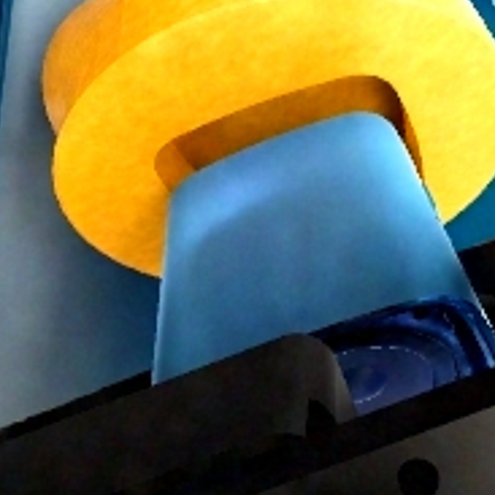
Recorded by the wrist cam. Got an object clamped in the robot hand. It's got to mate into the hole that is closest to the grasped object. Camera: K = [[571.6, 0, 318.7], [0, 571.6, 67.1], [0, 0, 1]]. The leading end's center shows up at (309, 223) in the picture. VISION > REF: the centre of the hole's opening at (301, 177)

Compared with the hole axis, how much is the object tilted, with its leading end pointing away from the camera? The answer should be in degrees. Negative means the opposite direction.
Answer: +14

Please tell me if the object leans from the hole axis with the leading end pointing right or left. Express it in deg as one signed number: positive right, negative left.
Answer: 0

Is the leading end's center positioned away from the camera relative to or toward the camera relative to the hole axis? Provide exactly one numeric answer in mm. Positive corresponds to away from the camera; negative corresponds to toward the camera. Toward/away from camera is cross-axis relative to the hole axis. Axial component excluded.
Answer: +10

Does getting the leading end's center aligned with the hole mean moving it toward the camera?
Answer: yes

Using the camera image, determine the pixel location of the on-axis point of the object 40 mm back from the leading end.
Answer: (332, 335)

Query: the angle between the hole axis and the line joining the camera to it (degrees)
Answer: 55°

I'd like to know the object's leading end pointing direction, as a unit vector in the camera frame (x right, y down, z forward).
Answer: [-0.16, -0.49, 0.86]

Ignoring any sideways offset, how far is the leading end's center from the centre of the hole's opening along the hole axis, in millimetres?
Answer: 11 mm

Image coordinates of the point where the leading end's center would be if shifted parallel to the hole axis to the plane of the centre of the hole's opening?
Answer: (303, 194)

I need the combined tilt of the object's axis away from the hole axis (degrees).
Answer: 14°
